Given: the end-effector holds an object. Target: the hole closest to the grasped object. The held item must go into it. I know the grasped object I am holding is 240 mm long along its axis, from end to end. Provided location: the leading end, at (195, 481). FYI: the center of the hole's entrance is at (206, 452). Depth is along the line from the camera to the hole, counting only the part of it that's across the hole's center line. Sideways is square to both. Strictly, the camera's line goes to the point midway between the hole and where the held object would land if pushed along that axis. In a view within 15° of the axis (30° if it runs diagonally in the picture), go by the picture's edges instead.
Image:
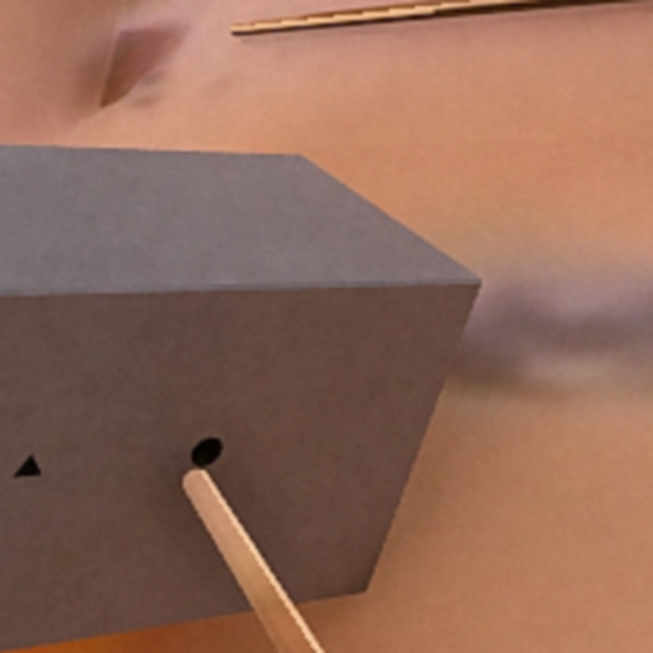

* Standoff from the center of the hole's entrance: 1.6 mm
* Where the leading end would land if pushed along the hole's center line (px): (190, 473)
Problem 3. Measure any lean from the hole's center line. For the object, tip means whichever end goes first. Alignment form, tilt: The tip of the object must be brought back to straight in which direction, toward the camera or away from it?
The tip must be brought back 12.0° toward the camera.
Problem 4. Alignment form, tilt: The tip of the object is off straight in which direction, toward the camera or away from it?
The tip is off straight by 12.0° away from the camera.
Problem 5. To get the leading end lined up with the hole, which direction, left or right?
Right
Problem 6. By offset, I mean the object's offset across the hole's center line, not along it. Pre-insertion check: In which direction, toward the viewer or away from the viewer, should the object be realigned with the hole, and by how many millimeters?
Toward the viewer, 1.5 mm
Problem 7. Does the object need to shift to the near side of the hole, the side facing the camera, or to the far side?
near
